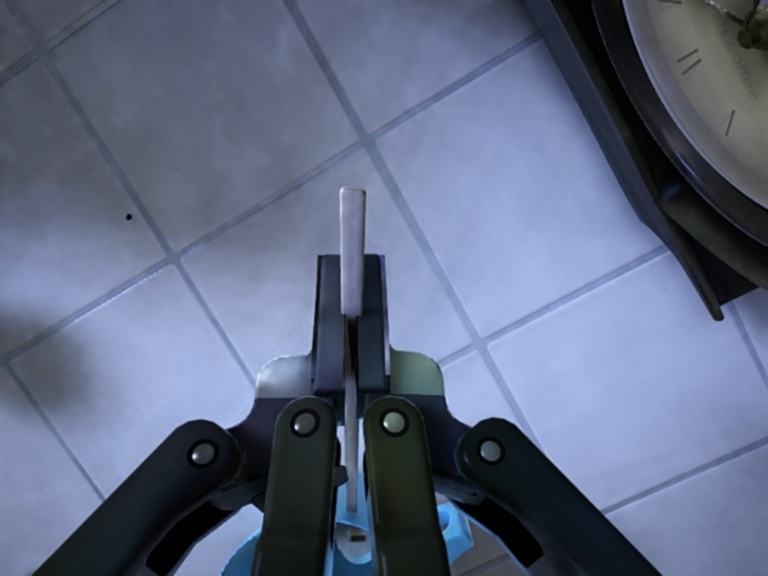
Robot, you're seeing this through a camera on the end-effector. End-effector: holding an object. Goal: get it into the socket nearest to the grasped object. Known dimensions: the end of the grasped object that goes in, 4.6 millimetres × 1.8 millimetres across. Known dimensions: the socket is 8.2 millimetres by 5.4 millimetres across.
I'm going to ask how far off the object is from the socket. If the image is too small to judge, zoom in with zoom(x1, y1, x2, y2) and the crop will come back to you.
zoom(320, 460, 420, 560)
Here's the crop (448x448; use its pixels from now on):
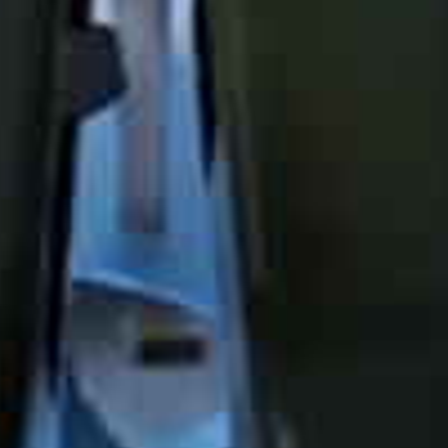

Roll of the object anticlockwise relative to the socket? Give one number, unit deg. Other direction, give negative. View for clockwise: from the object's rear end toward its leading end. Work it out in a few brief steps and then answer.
Across its leading end, its midline runs from (116, 227) to (165, 233)
Matched to the socket, that would run from (116, 231) to (165, 229)
So it's rolled about 8° clockwise
=> -8

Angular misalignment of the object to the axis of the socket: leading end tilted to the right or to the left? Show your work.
Leading end at (141, 230)
50 mm back along its center line: (142, 25)
If it were straight, that would be at (95, 111)
The difference has a component of 43.3 px to the right
At about 12.79 px/mm, that's 43.3 / 12.79 = 3.4 mm
Its rear end leans asin(3.4 / 50) = 4° that way, so its leading end points to the left
=> left

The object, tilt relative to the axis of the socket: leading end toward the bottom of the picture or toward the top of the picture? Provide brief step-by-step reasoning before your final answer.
Leading end at (141, 230)
50 mm back along its center line: (142, 25)
If it were straight, that would be at (95, 111)
The difference has a component of 87.2 px toward the top of the picture
At about 13.21 px/mm, that's 87.2 / 13.21 = 6.6 mm
Its rear end leans asin(6.6 / 50) = 8° that way, so its leading end points toward the bottom of the picture
=> down

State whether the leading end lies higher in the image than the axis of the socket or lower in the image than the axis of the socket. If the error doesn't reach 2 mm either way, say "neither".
higher
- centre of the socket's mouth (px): (163, 336)
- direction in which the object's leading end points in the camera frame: [-0.05, 0.64, 0.77]
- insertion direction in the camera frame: [0.02, 0.54, 0.84]
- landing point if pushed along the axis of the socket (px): (156, 270)
